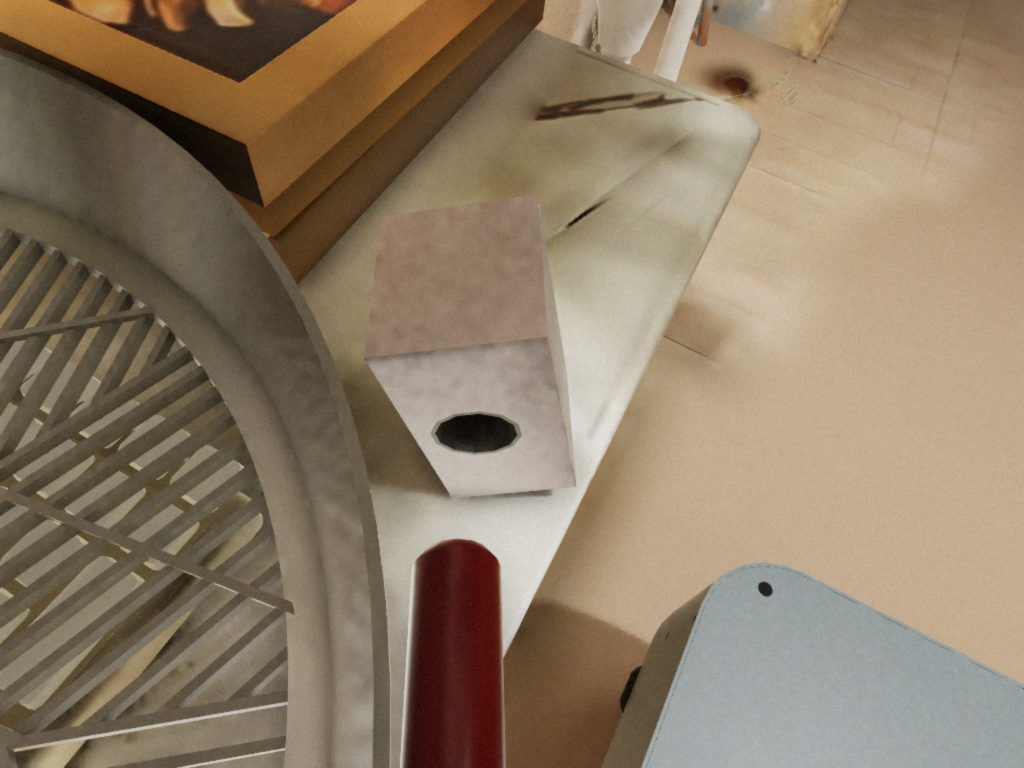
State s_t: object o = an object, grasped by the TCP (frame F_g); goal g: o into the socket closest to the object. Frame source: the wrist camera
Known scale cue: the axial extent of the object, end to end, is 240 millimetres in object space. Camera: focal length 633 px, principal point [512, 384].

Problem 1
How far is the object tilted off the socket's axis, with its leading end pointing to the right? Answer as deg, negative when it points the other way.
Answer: 0
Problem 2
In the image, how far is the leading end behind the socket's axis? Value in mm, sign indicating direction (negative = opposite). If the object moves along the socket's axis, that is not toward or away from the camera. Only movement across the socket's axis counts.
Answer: 1.6
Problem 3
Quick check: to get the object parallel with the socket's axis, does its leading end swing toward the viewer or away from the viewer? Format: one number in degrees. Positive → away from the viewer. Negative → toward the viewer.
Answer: -3
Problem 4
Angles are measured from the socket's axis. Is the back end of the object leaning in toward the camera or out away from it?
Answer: toward
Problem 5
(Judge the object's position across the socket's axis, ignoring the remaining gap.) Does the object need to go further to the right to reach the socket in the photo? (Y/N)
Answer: Y
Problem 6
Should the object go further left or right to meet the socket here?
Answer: right
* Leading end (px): [457, 549]
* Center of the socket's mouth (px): [476, 434]
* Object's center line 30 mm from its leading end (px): [454, 686]
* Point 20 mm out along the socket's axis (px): [476, 505]
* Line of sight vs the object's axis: 69 deg
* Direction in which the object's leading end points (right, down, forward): [-0.03, -0.81, 0.58]
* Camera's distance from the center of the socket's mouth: 16.8 cm
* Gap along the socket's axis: 30.5 mm
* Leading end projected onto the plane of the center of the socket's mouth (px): [459, 436]
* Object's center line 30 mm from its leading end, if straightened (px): [454, 687]
